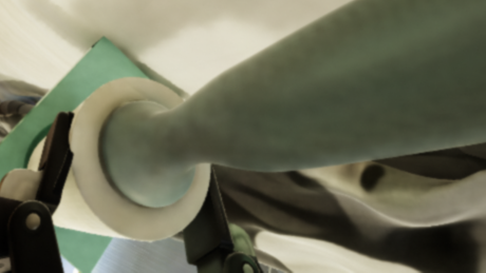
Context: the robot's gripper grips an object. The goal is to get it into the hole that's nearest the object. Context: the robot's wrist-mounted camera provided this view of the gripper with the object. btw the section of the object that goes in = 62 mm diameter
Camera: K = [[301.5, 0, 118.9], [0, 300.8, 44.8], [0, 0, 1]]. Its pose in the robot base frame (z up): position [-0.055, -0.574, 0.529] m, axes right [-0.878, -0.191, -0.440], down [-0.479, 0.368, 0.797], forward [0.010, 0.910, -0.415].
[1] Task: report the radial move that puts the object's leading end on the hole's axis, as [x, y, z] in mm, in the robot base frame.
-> [2.9, -0.6, -4.2]

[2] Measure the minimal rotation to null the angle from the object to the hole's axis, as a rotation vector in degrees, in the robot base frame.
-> [-11, 2, -3]

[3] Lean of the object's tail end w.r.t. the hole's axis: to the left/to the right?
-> Right

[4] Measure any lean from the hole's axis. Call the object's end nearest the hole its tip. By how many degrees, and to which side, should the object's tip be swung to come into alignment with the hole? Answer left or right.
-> 3 degrees, right

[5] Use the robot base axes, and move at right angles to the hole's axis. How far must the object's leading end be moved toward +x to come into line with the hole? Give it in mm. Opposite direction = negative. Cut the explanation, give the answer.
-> 2.9

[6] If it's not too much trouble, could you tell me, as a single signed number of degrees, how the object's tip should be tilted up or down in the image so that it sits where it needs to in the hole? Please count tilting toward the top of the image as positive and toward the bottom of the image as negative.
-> +11°

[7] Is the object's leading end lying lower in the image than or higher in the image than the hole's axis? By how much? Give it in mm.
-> 5.1 mm lower

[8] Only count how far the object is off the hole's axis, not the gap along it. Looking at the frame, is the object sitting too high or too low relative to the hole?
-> Too low
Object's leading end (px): (74, 173)
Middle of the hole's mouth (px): (71, 164)
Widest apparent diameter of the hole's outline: 98 px
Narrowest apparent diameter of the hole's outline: 88 px
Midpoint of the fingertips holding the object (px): (129, 138)
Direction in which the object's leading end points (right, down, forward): [-0.41, 0.44, 0.80]

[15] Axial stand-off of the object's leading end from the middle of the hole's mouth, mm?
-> Unclear when looking along the axis: about 0 to 20 mm. A side view would help.
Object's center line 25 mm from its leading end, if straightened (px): (84, 178)
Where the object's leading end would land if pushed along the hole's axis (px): (71, 172)
